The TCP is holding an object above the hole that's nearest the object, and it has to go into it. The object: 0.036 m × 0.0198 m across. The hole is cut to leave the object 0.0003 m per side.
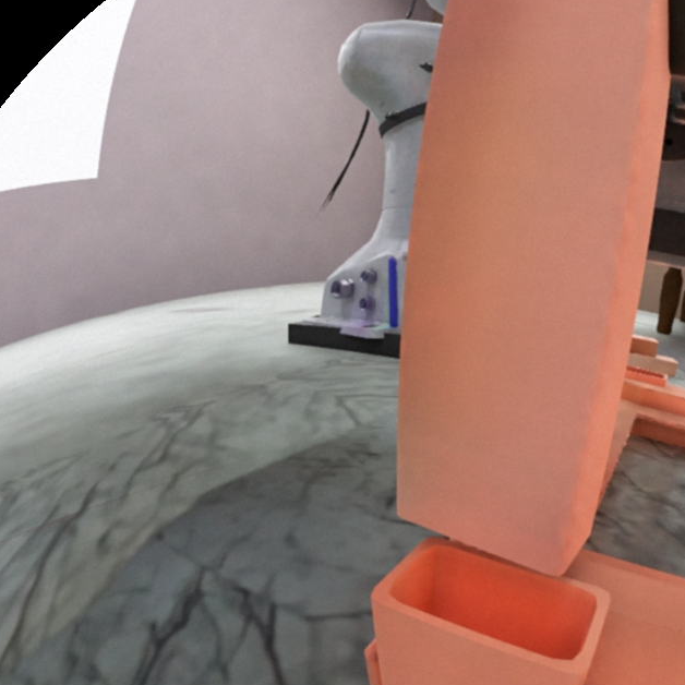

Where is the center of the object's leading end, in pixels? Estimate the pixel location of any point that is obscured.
(494, 522)
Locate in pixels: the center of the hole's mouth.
(494, 596)
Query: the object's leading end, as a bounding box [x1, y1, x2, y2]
[393, 481, 592, 579]
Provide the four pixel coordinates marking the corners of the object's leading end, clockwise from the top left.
(393, 514), (446, 481), (592, 529), (560, 579)
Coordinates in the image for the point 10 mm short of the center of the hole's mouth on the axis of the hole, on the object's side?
(499, 552)
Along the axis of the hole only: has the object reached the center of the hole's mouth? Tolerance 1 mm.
No
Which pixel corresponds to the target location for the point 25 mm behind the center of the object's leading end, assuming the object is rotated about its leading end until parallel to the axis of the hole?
(508, 403)
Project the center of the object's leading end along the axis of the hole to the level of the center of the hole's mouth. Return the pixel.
(491, 549)
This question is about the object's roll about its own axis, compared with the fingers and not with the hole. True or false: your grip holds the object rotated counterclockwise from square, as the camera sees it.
False
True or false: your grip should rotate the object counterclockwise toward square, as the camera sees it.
True
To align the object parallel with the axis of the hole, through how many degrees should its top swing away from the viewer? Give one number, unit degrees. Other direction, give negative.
-1
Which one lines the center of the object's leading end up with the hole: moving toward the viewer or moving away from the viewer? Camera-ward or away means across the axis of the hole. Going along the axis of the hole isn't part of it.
Toward
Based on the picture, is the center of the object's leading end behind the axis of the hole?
Yes
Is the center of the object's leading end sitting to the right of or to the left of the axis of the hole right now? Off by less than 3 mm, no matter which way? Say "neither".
neither
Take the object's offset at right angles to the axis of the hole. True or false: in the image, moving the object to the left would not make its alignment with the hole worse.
False
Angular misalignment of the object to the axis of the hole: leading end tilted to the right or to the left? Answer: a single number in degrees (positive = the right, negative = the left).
0
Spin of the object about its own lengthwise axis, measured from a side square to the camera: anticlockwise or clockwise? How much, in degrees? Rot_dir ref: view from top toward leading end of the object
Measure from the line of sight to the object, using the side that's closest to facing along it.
Clockwise, 25°
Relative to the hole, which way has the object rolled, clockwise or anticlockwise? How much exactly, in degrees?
Clockwise, 5°
